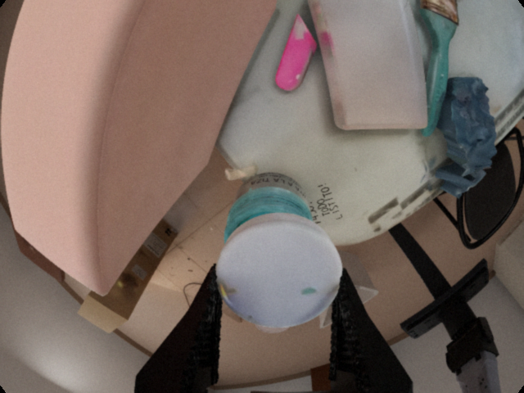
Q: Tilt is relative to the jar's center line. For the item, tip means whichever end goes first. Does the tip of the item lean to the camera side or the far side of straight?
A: It leans to the far side, by 13.0°.

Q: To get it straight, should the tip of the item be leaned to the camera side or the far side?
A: Lean it 13.0° to the camera side.

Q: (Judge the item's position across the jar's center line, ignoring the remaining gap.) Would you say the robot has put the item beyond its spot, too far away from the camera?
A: No

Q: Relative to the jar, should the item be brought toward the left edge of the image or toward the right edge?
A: It should be brought toward the left edge.

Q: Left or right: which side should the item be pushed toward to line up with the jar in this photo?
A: left
